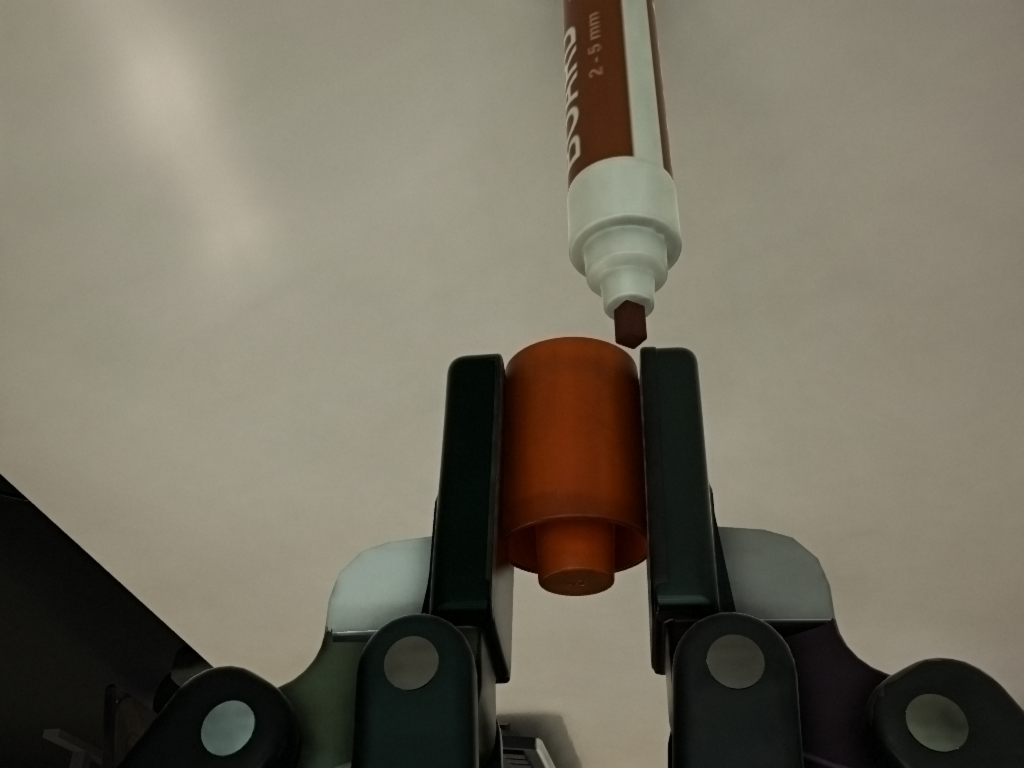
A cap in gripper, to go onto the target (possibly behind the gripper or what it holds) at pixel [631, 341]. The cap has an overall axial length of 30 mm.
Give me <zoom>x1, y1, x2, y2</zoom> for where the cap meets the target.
<zoom>430, 240, 820, 630</zoom>
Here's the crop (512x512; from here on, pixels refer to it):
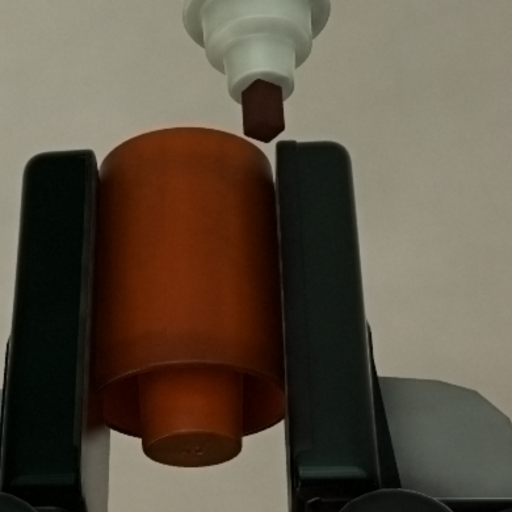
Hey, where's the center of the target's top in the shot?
(264, 133)
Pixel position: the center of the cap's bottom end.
(184, 174)
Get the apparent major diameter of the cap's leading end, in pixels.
175 px
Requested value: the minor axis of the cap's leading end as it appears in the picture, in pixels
94 px
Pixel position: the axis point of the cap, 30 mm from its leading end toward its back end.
(192, 449)
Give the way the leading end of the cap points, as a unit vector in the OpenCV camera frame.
[0.01, -0.85, 0.53]
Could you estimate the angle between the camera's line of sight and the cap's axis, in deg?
58 deg
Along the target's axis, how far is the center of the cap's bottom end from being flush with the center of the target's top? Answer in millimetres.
11 mm
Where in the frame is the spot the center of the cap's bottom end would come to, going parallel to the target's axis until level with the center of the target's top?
(182, 90)
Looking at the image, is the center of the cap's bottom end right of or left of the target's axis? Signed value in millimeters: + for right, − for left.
-9
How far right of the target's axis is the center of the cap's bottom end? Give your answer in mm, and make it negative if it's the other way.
-9
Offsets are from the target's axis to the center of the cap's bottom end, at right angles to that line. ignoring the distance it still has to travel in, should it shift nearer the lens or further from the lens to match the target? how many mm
further from the lens, 9 mm
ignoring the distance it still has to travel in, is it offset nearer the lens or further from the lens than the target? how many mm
nearer the lens, 9 mm
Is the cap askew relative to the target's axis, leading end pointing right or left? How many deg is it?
0 deg
